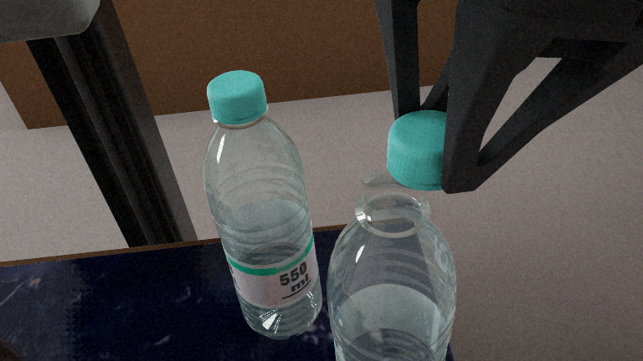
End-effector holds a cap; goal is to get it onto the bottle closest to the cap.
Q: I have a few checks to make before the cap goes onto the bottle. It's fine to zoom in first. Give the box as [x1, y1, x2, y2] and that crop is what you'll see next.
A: [280, 50, 530, 300]
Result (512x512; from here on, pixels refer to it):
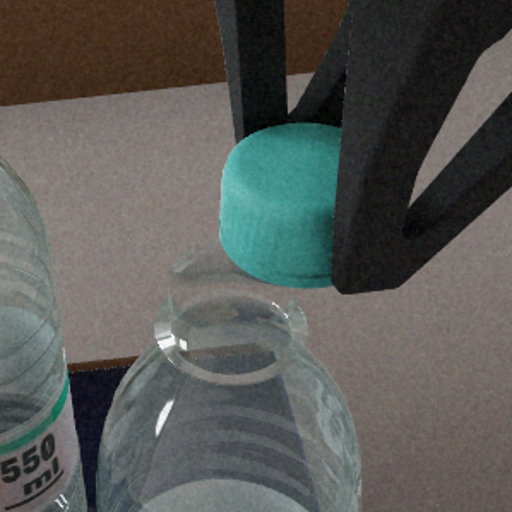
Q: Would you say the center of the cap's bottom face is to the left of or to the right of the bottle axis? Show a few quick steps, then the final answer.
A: Leading end at (300, 234), bottle at (230, 324)
Gap along the axis ≈ 24.2 mm
Pushed straight on, it lands at (294, 323)
Its miss has a component of 63.6 px right
Scale that way ≈ 4.85 px/mm
Offset = 63.6 / 4.85 = 13.1 mm
=> Right
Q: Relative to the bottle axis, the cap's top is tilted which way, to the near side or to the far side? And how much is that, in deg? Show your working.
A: If it were straight, the cap would be seen about 50° from end-on
It's seen about 50° from end-on
Its top leans 50 - 50 = 0°
=> 0 degrees
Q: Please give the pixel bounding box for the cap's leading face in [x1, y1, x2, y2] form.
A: [219, 184, 384, 289]
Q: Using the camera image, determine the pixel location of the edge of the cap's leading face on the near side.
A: (300, 289)
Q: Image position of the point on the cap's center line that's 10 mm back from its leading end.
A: (304, 193)
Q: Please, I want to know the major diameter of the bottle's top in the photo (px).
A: 153
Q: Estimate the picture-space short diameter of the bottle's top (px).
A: 106
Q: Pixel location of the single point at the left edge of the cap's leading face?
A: (219, 230)
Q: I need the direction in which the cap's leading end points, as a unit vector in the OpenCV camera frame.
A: [0.07, 0.74, 0.67]
